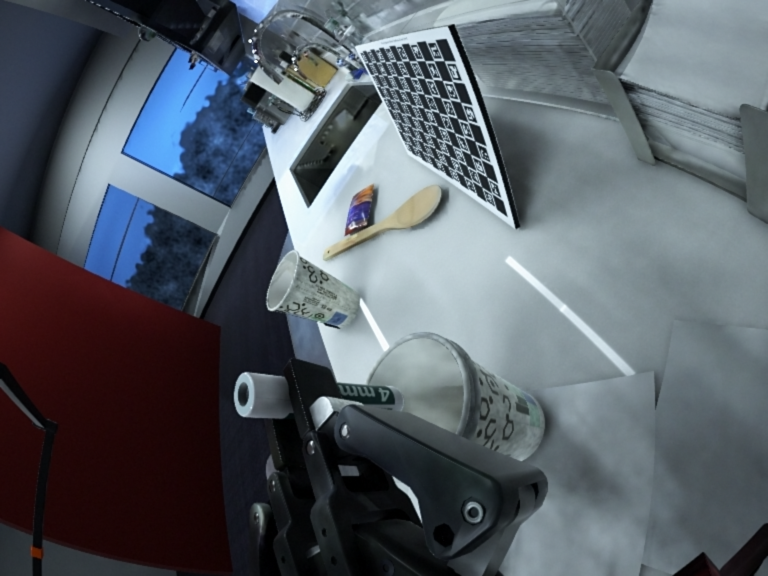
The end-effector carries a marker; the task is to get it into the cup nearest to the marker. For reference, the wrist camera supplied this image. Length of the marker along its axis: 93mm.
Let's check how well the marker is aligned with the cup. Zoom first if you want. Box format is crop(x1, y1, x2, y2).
crop(260, 280, 550, 570)
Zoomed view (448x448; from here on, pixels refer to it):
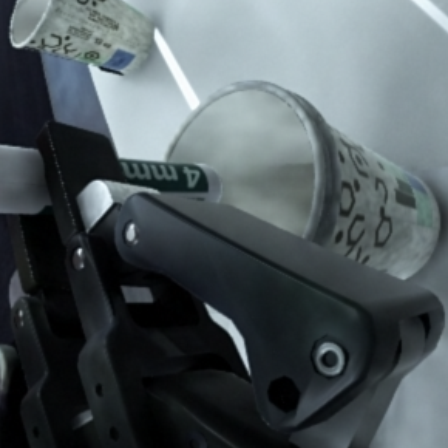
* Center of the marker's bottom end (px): [207, 188]
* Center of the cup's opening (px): [223, 193]
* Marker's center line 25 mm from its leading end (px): [159, 187]
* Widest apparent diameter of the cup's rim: 222 px
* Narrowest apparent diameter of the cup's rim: 154 px
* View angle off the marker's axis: 39°
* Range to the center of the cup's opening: 20.9 cm
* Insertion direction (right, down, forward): [0.75, 0.37, 0.55]
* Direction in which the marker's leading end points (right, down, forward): [0.65, 0.24, 0.72]
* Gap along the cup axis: 7.6 mm
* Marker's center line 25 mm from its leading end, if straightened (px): [152, 174]
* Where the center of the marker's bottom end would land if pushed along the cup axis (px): [222, 191]
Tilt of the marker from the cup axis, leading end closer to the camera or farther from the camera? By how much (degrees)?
11° farther
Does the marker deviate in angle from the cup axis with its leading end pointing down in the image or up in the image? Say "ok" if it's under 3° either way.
Up
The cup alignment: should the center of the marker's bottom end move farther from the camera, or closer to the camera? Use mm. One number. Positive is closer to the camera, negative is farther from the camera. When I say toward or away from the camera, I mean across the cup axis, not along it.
0.8
